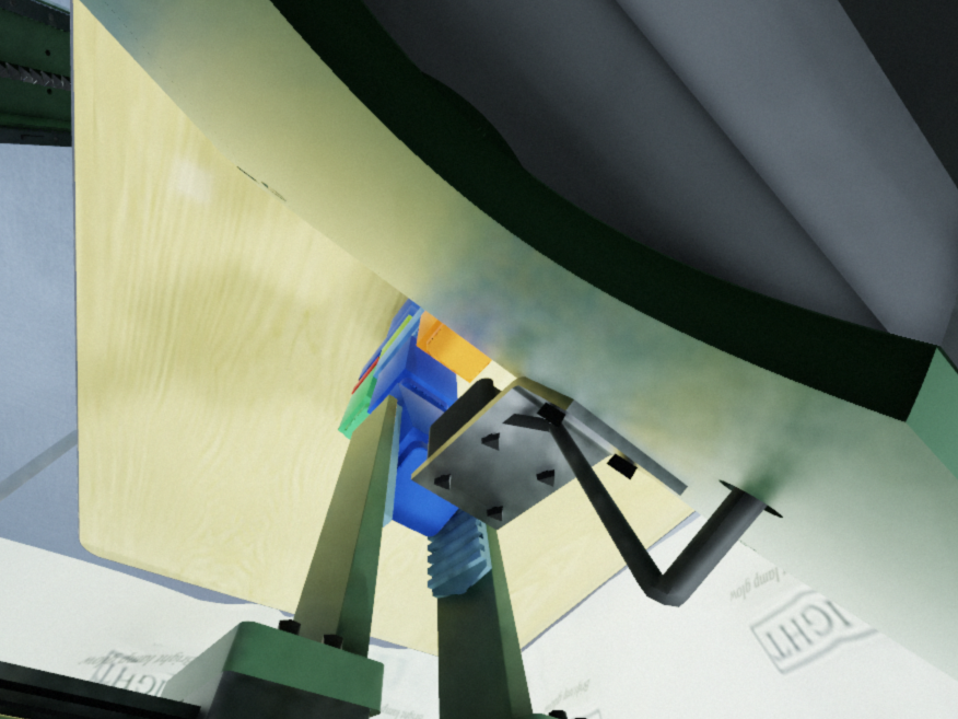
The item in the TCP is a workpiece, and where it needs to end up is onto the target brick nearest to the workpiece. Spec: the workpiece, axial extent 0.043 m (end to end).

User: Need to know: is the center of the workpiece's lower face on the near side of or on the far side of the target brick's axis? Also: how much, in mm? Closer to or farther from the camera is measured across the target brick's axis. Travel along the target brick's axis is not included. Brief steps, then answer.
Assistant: Leading end at [405, 430], target brick at [411, 414]
Gap along the axis ≈ 17.4 mm
Pushed straight on, it lands at [409, 407]
Its miss has a component of 6.8 px to the near side
Scale that way ≈ 1.74 px/mm
Offset = 6.8 / 1.74 = 3.9 mm
Answer: 3.9 mm to the near side

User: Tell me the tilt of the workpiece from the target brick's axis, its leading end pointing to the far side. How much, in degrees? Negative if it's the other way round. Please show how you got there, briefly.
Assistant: Leading end at [405, 430]
30 mm back along its center line: [418, 471]
If it were straight, that would be at [397, 482]
The difference has a component of 11.7 px to the near side
At about 2.07 px/mm, that's 11.7 / 2.07 = 5.7 mm
Its rear end leans asin(5.7 / 30) = 11° that way, so its leading end points to the far side
Answer: 11

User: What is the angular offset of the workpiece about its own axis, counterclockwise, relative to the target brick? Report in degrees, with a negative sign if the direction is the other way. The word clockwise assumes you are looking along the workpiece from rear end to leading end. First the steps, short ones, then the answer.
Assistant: Across its leading end, its midline runs from [383, 458] to [428, 401]
Matched to the target brick, that would run from [384, 458] to [427, 401]
So it's rolled about 0°
Answer: 0

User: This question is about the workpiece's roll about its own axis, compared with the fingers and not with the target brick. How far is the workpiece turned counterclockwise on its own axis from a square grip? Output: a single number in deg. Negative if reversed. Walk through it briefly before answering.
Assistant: Across its leading end, its midline runs from [383, 458] to [428, 401]
Square in the fingers, that would run from [383, 458] to [428, 401]
So it's rolled about 0°
Answer: 0

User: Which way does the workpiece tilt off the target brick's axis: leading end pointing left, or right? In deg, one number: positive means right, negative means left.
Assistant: -12

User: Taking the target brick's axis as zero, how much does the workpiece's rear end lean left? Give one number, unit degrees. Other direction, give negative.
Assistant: -12

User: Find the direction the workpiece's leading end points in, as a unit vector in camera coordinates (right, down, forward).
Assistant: [-0.18, -0.34, 0.92]
